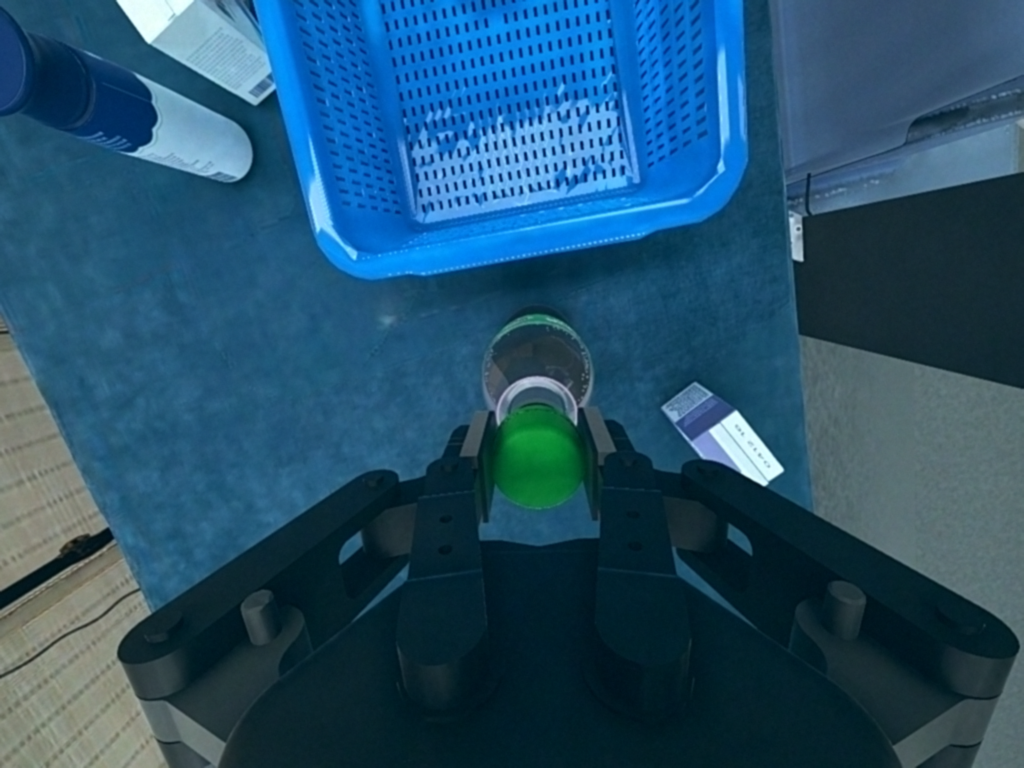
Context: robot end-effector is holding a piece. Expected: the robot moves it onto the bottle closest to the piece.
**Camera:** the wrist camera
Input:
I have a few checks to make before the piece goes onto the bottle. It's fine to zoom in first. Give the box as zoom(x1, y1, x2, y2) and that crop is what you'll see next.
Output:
zoom(460, 380, 610, 530)
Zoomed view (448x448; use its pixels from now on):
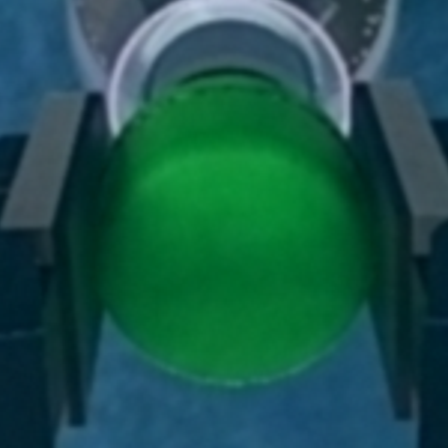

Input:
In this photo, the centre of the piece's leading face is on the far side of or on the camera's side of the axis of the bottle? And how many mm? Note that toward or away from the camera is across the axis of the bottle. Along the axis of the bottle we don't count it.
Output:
Far side, 1.6 mm

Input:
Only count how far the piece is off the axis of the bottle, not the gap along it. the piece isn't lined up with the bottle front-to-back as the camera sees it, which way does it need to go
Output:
forward, toward the camera

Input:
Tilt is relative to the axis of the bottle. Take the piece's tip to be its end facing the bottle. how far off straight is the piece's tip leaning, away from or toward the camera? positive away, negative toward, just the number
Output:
-4°

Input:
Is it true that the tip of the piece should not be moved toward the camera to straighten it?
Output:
Yes

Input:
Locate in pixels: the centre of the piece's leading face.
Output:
(230, 197)

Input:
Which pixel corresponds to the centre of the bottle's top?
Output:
(229, 150)

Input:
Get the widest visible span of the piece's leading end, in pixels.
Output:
262 px

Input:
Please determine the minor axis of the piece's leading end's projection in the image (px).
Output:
236 px

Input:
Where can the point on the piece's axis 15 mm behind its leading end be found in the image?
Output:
(233, 260)

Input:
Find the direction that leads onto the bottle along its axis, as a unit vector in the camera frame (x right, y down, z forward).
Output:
[0.05, -0.25, 0.97]

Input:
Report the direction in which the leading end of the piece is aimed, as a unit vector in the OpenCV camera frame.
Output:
[0.03, -0.32, 0.95]

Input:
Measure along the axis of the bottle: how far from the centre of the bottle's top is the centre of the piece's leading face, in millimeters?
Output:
11.1 mm

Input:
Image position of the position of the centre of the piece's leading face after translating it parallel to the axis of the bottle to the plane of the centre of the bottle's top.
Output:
(230, 162)

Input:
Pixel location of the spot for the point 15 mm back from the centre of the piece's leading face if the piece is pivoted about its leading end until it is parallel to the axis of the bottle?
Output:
(230, 251)
